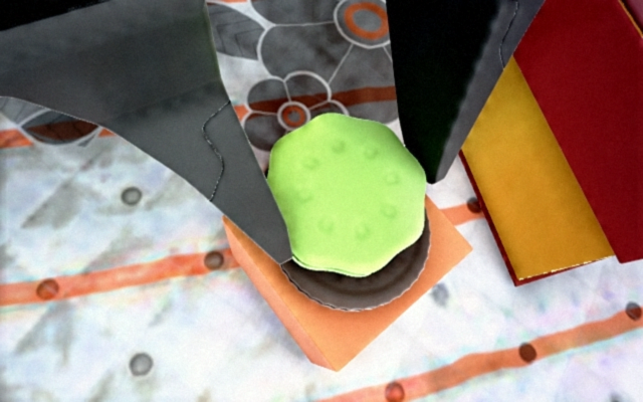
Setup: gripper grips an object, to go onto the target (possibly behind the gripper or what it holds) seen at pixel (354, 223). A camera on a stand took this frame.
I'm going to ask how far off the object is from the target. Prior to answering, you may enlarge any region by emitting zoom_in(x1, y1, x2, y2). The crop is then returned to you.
zoom_in(180, 20, 530, 370)
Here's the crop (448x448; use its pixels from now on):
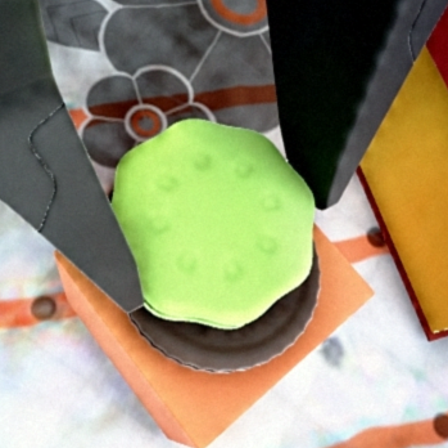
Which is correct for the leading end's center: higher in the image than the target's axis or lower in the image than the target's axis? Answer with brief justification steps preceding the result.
Leading end at (206, 227), target at (223, 260)
Gap along the axis ≈ 2.3 mm
Pushed straight on, it lands at (205, 230)
Its miss has a component of 29.1 px toward the top of the picture
Scale that way ≈ 4.16 px/mm
Offset = 29.1 / 4.16 = 7.0 mm
Final answer: Higher
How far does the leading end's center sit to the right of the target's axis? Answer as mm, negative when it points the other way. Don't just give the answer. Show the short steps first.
Leading end at (206, 227), target at (223, 260)
Gap along the axis ≈ 2.3 mm
Pushed straight on, it lands at (205, 230)
Its miss has a component of 17.6 px left
Scale that way ≈ 4.29 px/mm
Offset = 17.6 / 4.29 = 4.1 mm
Final answer: -4.1
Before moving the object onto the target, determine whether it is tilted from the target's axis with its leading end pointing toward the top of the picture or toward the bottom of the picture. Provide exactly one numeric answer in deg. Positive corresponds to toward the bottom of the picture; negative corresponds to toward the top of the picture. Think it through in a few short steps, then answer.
Leading end at (206, 227)
10 mm back along its center line: (216, 211)
If it were straight, that would be at (216, 210)
The difference has a component of 0.8 px toward the bottom of the picture
At about 4.47 px/mm, that's 0.8 / 4.47 = 0.2 mm
Its tail end leans asin(0.2 / 10) = 1° that way, so its leading end points toward the top of the picture
Final answer: -1
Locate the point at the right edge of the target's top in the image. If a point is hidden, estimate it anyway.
(321, 264)
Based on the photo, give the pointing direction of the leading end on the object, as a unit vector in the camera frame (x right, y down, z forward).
[-0.16, 0.32, 0.94]
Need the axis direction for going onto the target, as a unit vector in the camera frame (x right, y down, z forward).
[-0.14, 0.34, 0.93]
